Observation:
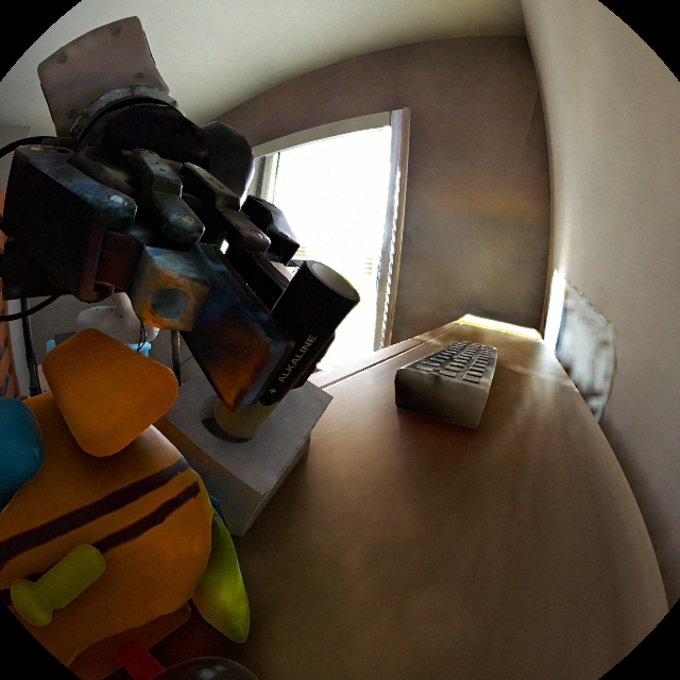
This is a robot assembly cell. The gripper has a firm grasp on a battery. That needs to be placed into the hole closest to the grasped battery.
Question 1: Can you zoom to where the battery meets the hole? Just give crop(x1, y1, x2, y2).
crop(140, 210, 430, 500)
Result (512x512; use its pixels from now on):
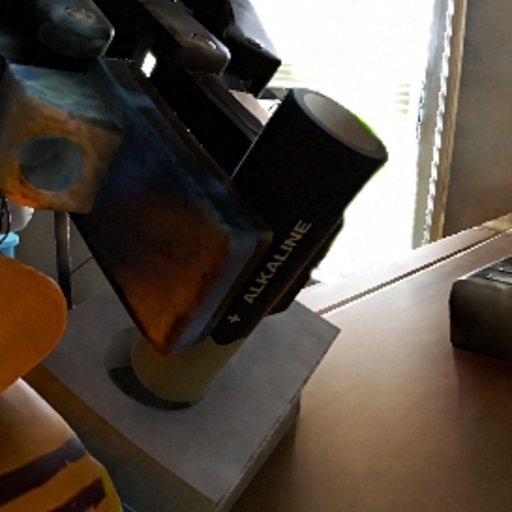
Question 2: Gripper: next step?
Tilt the battery's tail end 7° left and 6° away from the camera, pivoting on its leading end. Shift the battery 0.3 cm away from the camera. Then slide it straight in.
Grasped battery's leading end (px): (167, 369)
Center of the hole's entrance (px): (157, 365)
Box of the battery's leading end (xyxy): [128, 335, 205, 406]
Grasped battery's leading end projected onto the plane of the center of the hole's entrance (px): (163, 380)
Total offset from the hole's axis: 0.3 cm
